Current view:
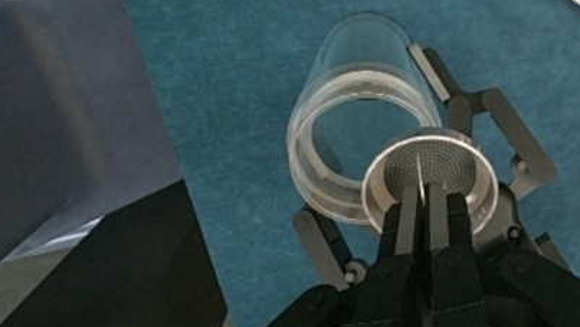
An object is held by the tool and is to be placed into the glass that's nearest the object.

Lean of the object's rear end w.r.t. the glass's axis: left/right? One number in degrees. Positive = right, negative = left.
-7
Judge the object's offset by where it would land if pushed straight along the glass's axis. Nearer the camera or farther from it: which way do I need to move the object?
Nearer the camera.
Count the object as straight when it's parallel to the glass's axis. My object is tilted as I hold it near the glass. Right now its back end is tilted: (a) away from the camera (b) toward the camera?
a
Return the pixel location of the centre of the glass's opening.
(366, 160)
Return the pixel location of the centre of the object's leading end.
(430, 174)
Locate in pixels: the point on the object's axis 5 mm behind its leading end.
(430, 181)
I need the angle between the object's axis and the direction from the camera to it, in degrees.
34 degrees
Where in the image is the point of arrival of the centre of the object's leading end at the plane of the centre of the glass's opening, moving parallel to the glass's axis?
(426, 160)
